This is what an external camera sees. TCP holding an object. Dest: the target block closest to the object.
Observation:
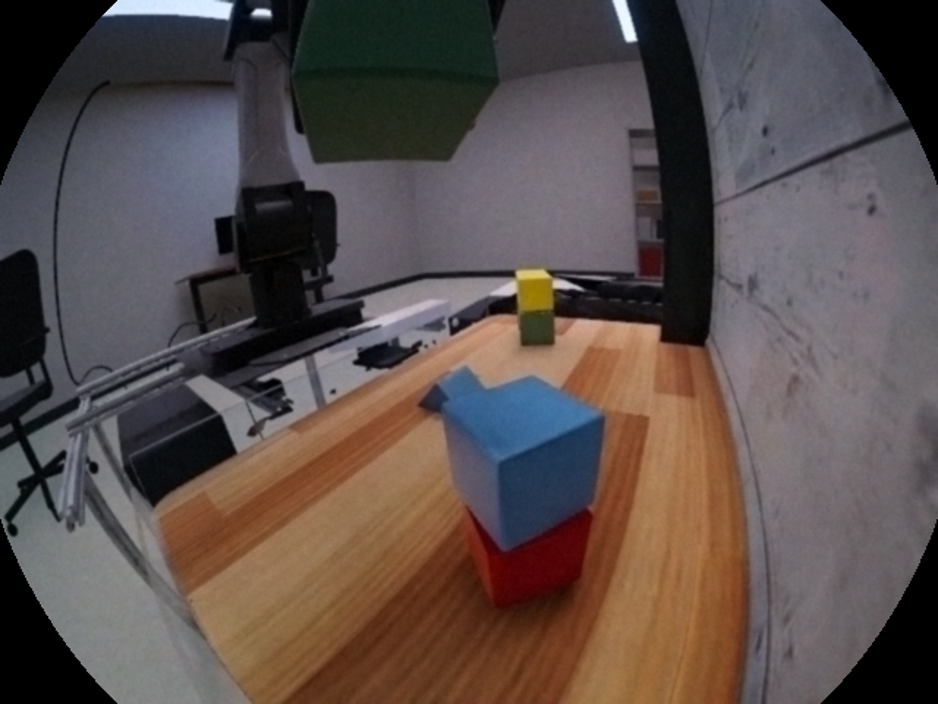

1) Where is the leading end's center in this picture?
(388, 126)

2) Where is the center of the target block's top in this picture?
(519, 408)

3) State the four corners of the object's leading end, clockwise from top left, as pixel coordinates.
(288, 78), (504, 84), (451, 163), (312, 166)

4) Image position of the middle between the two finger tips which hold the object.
(391, 101)

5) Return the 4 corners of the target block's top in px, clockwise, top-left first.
(438, 401), (533, 372), (608, 412), (497, 462)

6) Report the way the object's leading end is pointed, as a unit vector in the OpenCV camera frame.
[0.07, 0.99, 0.11]

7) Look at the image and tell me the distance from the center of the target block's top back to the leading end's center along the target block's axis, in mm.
60.3

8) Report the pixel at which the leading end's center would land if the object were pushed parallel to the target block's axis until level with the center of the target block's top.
(431, 447)

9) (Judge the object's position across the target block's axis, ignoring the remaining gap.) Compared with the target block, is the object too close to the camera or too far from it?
Too close

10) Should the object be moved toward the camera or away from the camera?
away from the camera

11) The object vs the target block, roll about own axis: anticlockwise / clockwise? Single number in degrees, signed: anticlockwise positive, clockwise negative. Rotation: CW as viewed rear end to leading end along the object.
-8

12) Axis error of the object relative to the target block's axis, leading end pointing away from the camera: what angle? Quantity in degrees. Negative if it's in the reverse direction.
-13

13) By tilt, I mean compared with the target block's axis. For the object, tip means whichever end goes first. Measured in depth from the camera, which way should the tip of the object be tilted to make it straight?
Away from the camera
